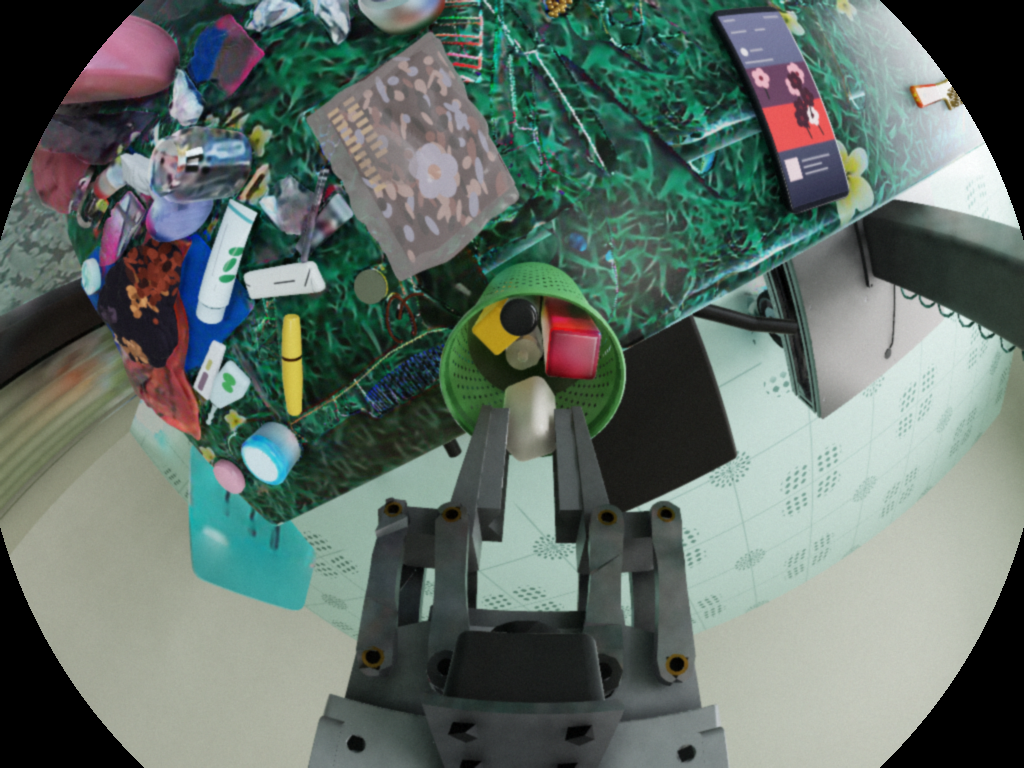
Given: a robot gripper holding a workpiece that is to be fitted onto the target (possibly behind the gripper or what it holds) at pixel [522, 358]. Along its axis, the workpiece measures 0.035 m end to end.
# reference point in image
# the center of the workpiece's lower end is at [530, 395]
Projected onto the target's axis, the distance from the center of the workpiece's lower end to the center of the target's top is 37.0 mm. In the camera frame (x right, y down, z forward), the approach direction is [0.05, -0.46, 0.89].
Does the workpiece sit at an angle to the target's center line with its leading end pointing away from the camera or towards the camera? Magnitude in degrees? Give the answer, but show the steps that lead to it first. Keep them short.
Leading end at [530, 395]
30 mm back along its center line: [529, 440]
If it were straight, that would be at [529, 429]
The difference has a component of 12.5 px away from the camera
At about 1.89 px/mm, that's 12.5 / 1.89 = 6.6 mm
Its rear end leans asin(6.6 / 30) = 13° that way, so its leading end points towards the camera
Answer: towards, 13 deg
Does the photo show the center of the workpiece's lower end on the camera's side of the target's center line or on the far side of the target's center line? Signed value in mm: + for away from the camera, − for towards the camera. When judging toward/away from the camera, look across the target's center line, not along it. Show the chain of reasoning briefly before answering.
Leading end at [530, 395], target at [522, 358]
Gap along the axis ≈ 37.0 mm
Pushed straight on, it lands at [530, 364]
Its miss has a component of 5.9 px away from the camera
Scale that way ≈ 1.56 px/mm
Offset = 5.9 / 1.56 = 3.8 mm
Answer: +3.8
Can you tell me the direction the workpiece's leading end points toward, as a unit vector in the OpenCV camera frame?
[0.04, -0.64, 0.77]
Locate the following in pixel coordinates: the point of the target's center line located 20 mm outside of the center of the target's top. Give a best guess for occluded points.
[521, 373]
